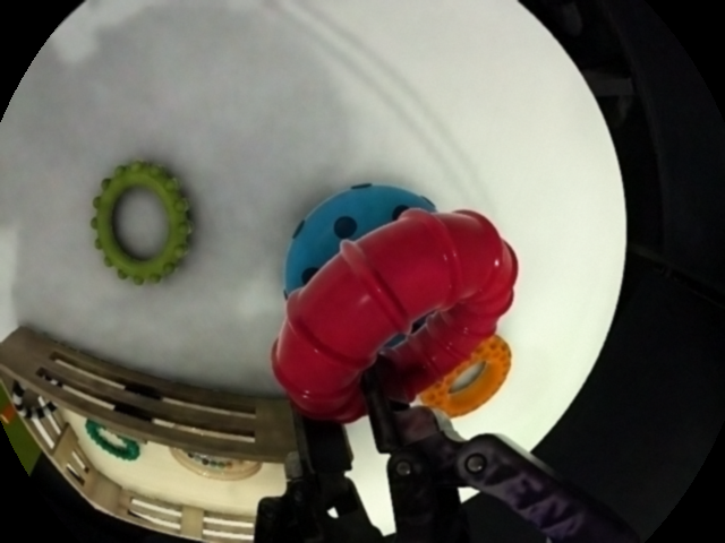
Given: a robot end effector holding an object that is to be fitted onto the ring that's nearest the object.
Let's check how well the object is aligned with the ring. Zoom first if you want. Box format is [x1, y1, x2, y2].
[230, 140, 550, 460]
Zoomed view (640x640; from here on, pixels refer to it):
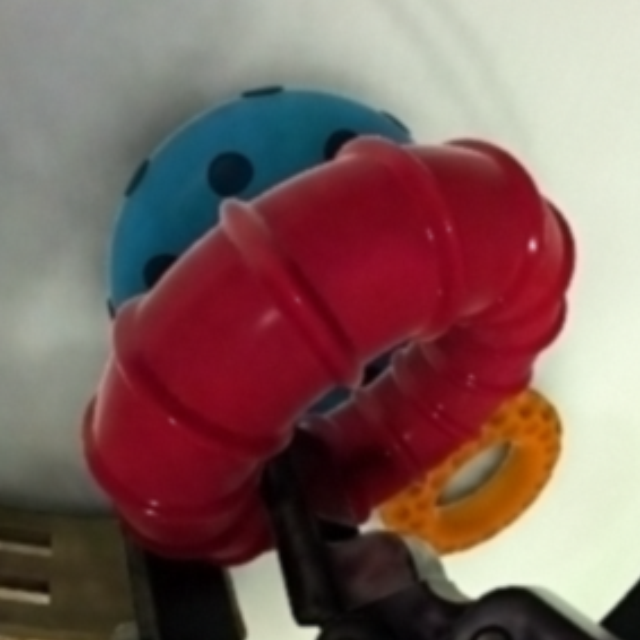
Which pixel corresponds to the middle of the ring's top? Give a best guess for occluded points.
(309, 293)
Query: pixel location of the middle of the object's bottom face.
(314, 332)
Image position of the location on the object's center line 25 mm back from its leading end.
(386, 429)
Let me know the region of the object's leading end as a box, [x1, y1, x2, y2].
[108, 148, 472, 454]
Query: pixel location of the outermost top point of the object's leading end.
(370, 143)
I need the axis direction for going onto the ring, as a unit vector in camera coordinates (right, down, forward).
[-0.25, -0.35, 0.90]
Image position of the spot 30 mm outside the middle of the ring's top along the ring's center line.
(358, 354)
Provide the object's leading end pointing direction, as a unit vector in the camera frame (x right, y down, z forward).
[-0.44, -0.61, 0.66]
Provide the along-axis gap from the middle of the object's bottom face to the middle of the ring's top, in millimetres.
25.7 mm
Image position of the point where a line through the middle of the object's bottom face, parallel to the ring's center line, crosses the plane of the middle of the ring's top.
(279, 282)
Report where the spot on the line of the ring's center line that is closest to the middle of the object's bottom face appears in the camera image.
(350, 343)
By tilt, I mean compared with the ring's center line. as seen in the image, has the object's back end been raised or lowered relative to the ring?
it's been lowered.
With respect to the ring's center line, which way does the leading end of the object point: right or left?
left
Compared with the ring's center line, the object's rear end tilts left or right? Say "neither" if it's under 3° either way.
right
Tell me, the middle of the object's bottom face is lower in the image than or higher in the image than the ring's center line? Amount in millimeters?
higher, 3.9 mm
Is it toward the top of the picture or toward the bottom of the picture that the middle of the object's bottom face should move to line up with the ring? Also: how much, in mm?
down, 3.9 mm
